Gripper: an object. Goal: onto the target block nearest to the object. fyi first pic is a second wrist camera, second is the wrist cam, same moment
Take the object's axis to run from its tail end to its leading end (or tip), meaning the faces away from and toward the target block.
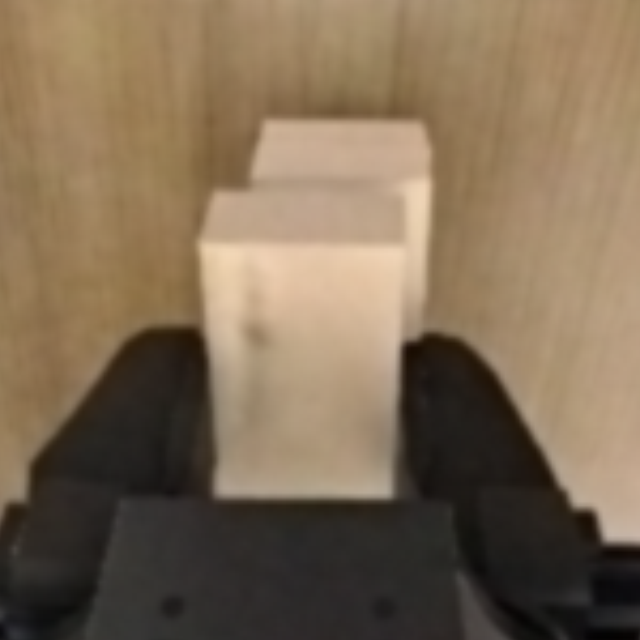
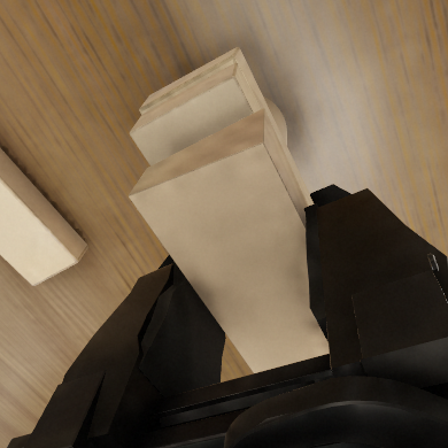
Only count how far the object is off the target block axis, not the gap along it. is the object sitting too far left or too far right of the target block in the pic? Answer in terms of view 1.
too far left
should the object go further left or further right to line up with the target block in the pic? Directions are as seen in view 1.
further right
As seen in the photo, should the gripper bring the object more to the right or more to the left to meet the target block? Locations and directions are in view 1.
It should bring it more to the right.
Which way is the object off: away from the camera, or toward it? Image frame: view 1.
toward
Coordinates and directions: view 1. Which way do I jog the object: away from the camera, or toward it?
away
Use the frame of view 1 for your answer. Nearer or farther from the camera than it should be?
nearer
